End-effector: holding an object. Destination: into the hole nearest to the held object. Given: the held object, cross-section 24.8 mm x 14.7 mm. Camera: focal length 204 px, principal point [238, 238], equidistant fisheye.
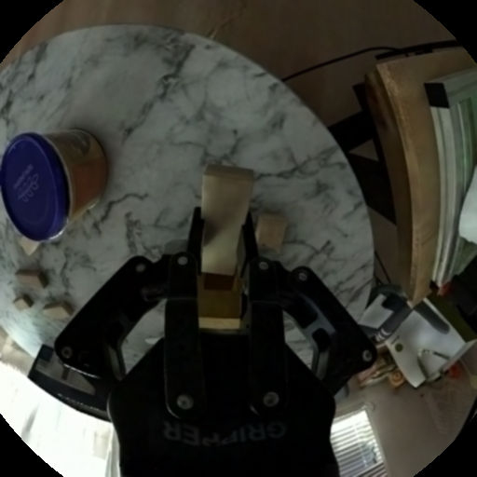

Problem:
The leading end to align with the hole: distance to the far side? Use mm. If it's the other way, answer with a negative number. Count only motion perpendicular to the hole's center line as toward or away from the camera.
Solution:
-3.7
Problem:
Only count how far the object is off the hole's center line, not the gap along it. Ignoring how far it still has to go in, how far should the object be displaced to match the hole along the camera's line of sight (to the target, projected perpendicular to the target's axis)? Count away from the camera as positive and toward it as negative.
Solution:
-3.7 mm
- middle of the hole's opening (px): [220, 281]
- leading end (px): [217, 266]
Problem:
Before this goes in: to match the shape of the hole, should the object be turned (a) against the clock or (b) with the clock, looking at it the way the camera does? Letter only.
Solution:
a
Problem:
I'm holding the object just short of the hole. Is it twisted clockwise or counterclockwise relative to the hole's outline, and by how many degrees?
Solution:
Clockwise, 5 degrees.
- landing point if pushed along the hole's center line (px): [215, 277]
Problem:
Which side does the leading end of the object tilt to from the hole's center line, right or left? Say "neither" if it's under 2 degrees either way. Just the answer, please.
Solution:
neither
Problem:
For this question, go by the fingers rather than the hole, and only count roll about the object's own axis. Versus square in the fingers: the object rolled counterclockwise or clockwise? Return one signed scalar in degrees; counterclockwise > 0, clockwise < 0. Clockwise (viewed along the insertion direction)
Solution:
-5
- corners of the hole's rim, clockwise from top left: [204, 272], [236, 274], [237, 291], [203, 289]
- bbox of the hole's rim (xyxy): [203, 272, 237, 291]
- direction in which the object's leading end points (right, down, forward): [-0.15, 0.72, 0.68]
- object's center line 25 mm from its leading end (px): [220, 242]
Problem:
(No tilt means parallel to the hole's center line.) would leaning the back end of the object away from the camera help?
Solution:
no
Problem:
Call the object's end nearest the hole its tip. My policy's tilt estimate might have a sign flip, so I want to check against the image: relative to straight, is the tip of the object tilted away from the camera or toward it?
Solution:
The tip is tilted toward the camera.
